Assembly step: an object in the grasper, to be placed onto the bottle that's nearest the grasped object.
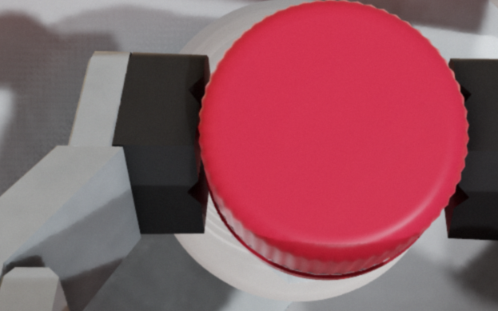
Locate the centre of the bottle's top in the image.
[316, 191]
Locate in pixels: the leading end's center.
[324, 159]
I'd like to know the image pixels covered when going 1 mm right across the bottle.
7.3
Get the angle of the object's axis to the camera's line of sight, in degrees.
11.3
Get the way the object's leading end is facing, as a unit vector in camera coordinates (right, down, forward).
[-0.02, 0.27, 0.96]
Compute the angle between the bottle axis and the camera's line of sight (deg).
8.6
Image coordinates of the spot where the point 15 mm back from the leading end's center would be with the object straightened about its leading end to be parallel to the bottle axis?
[334, 172]
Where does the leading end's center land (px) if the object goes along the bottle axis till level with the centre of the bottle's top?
[322, 155]
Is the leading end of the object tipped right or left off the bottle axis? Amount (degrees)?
1.0 degrees right
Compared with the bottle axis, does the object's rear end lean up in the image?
yes
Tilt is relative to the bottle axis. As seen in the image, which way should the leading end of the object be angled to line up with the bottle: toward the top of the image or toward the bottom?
top
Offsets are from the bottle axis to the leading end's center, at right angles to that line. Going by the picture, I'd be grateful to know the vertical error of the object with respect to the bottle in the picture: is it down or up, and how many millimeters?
Up, 4.9 mm
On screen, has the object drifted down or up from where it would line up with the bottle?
Up
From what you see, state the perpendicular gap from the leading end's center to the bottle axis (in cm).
0.50
